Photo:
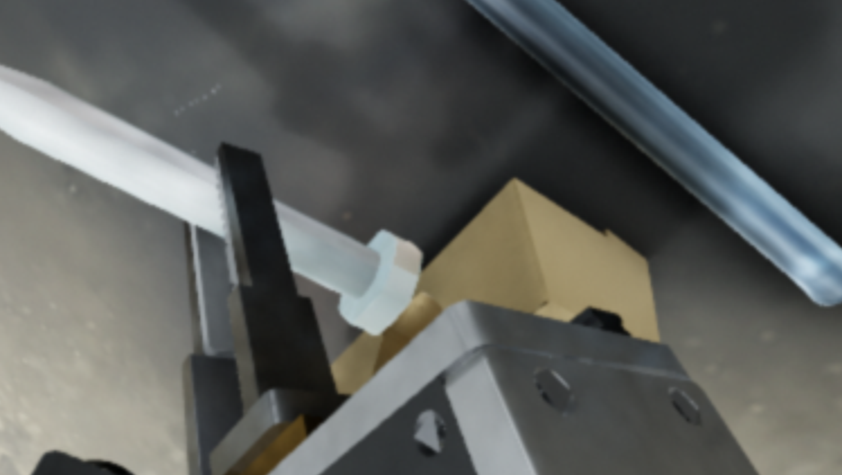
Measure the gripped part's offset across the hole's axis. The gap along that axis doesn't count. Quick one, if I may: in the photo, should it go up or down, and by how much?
Down, 15.2 mm
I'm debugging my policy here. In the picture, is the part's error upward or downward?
Upward
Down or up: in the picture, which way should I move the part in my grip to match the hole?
down
